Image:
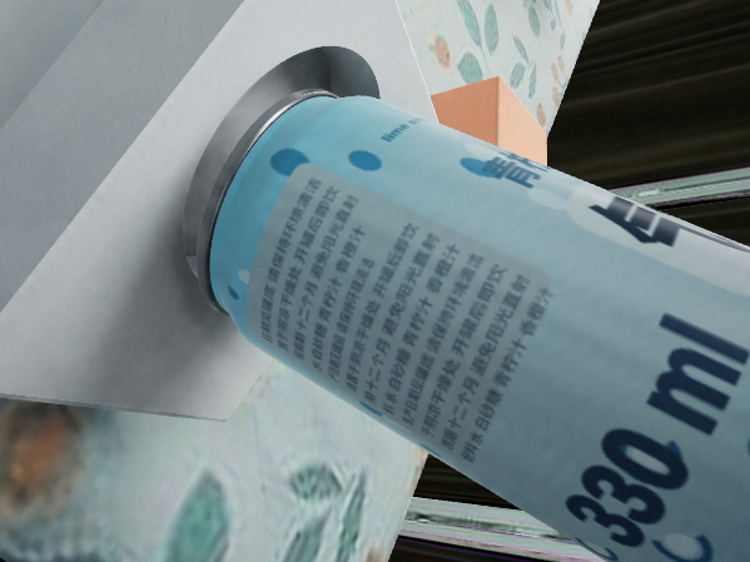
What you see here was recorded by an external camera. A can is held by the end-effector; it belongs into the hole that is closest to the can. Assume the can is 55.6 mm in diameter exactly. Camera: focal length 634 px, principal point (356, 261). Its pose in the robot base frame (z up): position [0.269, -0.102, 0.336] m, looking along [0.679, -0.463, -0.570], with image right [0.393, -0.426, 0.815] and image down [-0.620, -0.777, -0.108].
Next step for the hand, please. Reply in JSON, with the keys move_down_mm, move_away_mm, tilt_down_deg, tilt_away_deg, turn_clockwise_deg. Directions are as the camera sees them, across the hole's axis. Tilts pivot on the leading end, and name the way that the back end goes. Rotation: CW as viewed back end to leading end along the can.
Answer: {"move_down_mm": -6.4, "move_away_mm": 7.2, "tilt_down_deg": 7, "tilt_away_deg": -3, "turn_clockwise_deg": 0}
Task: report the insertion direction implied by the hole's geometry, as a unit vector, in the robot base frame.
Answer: [0.30, 0.54, -0.78]
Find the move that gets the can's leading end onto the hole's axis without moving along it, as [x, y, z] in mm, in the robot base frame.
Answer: [9.1, -2.6, 1.7]
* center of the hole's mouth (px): (293, 179)
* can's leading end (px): (281, 206)
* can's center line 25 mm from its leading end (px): (381, 256)
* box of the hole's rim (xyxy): [182, 46, 380, 293]
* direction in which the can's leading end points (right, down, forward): [-0.83, -0.43, 0.35]
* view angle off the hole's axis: 58 degrees
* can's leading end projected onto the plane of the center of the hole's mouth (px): (262, 192)
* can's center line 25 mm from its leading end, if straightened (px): (371, 268)
